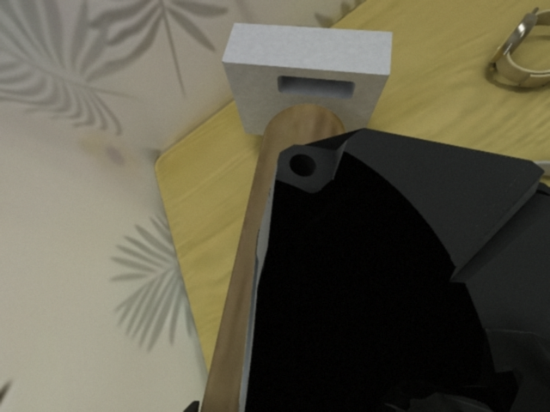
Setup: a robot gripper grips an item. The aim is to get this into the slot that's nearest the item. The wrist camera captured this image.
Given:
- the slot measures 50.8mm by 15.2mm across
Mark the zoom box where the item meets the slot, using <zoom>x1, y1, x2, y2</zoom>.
<zoom>260, 30, 410, 180</zoom>
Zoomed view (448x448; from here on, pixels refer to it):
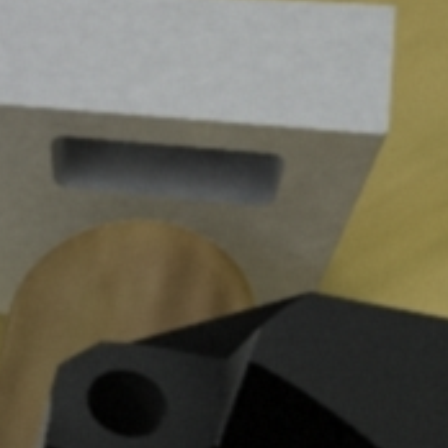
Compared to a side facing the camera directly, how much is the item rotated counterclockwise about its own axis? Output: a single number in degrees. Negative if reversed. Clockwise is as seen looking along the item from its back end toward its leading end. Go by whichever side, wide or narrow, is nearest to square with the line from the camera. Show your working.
Across its leading end, its midline runs from (107, 234) to (188, 240)
Square to the camera, that would run from (107, 231) to (187, 242)
So it's rolled about 6° counterclockwise
=> +6
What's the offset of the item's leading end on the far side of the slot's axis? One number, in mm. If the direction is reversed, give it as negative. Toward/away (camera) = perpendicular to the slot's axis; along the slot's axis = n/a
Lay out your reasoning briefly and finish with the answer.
Leading end at (147, 237), slot at (163, 171)
Gap along the axis ≈ 18.7 mm
Pushed straight in, it lands at (159, 168)
Its miss has a component of 2.6 px towards the camera
Scale that way ≈ 3.48 px/mm
Offset = 2.6 / 3.48 = 0.7 mm
=> -0.7
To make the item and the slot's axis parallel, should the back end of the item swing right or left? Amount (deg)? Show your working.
Leading end at (147, 237)
20 mm back along its center line: (134, 316)
If it were straight, that would be at (133, 316)
The difference has a component of 0.4 px right
At about 4.86 px/mm, that's 0.4 / 4.86 = 0.1 mm
Its back end leans asin(0.1 / 20) = 0° that way
=> 0 deg
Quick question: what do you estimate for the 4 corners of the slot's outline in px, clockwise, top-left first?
(49, 134), (288, 154), (272, 207), (54, 187)
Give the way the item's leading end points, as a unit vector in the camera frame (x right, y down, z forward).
[0.18, -0.94, 0.30]
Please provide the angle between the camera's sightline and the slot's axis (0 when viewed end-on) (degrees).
46 deg
